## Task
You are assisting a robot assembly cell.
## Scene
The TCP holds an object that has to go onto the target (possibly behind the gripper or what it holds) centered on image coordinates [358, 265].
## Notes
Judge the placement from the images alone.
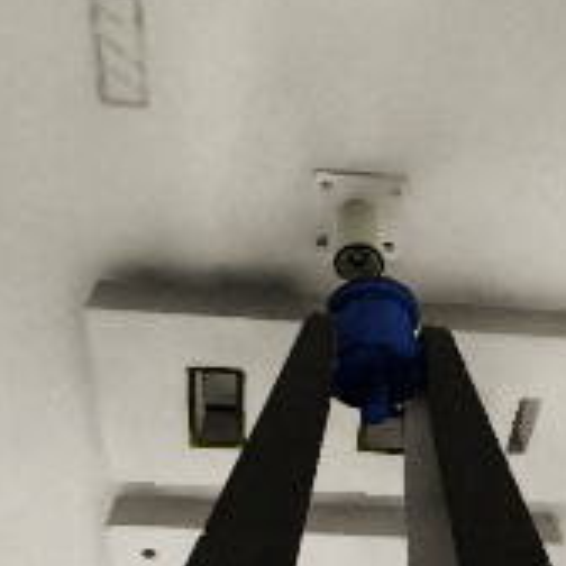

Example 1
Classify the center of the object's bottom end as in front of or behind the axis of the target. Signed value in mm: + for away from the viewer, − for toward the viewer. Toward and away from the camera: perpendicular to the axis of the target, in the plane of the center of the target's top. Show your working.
Leading end at (371, 309), target at (358, 265)
Gap along the axis ≈ 7.4 mm
Pushed straight on, it lands at (370, 280)
Its miss has a component of 15.1 px away from the viewer
Scale that way ≈ 4.75 px/mm
Offset = 15.1 / 4.75 = 3.2 mm
Final answer: 3.2
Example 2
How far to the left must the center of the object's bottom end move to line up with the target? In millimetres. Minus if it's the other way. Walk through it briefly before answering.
Leading end at (371, 309), target at (358, 265)
Gap along the axis ≈ 7.4 mm
Pushed straight on, it lands at (370, 280)
Its miss has a component of 11.7 px to the right
Scale that way ≈ 5.93 px/mm
Offset = 11.7 / 5.93 = 2.0 mm
Final answer: 2.0
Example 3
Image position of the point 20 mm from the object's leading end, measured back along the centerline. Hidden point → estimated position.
(374, 403)
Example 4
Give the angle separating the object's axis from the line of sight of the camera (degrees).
40°
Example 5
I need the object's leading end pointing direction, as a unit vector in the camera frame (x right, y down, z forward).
[-0.02, -0.51, 0.86]
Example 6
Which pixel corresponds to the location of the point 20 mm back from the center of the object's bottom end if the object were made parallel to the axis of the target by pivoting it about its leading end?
(374, 403)
